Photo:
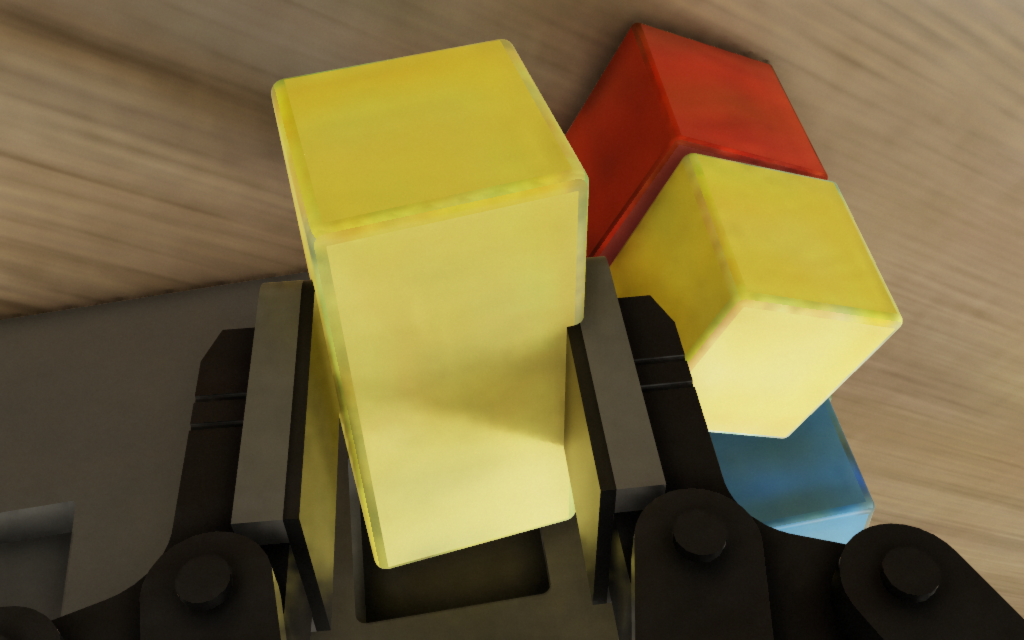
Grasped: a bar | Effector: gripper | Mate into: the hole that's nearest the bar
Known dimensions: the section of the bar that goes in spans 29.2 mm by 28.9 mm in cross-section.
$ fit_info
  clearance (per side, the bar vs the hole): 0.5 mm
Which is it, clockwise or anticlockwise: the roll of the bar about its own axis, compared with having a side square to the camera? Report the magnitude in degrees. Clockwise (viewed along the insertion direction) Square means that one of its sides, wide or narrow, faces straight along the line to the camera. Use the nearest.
10° anticlockwise
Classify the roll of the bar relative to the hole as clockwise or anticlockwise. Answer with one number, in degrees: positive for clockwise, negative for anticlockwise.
-9
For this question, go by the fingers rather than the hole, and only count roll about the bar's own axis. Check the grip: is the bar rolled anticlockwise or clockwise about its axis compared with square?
anticlockwise
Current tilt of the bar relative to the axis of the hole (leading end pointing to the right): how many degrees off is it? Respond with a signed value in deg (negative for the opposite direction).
-5
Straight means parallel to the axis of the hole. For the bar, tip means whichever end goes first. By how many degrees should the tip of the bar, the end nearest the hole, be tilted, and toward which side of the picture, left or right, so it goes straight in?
5° to the right
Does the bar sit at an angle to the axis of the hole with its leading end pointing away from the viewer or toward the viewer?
toward
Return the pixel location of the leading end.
(454, 468)
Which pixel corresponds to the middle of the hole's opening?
(444, 520)
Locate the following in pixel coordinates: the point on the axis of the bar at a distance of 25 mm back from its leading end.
(442, 354)
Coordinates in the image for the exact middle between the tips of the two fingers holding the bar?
(443, 355)
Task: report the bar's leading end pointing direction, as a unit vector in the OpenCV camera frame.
[0.02, 0.70, 0.71]
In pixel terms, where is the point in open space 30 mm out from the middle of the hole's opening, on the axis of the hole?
(417, 420)
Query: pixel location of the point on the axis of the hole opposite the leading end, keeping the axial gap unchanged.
(431, 470)
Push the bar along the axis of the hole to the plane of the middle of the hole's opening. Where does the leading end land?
(465, 518)
